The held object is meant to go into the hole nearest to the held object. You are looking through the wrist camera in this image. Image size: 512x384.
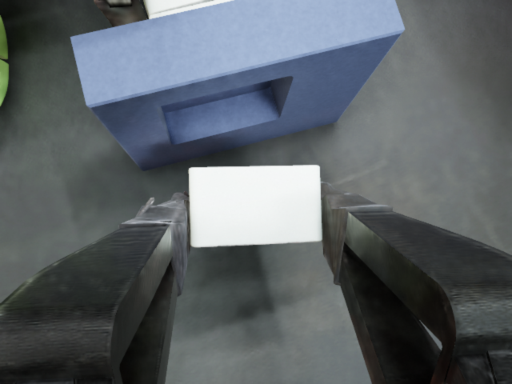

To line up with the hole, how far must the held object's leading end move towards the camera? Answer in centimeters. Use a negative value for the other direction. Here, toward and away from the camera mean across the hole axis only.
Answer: -1.04

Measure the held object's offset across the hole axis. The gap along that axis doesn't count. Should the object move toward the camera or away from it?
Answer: away

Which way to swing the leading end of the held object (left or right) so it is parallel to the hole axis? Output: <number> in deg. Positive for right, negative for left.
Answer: -14

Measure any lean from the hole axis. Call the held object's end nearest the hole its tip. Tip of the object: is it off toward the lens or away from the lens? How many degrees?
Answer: Toward the lens, 6°

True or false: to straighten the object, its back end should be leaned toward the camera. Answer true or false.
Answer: true

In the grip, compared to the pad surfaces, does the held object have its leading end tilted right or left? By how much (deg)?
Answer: 0°

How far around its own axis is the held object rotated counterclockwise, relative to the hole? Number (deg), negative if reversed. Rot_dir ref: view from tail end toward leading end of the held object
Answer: -3

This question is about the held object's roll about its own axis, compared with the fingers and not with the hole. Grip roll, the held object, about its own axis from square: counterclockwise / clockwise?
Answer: Clockwise

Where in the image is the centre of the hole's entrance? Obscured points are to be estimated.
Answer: (226, 113)

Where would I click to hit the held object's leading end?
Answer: (248, 171)

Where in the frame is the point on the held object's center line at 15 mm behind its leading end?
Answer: (250, 219)

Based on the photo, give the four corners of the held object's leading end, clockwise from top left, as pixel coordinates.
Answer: (188, 167), (322, 164), (294, 174), (189, 177)

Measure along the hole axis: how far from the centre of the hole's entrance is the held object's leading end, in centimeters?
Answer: 2.32 cm

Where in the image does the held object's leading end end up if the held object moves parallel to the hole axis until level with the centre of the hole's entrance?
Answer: (229, 102)

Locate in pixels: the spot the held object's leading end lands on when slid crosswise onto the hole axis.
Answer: (244, 178)
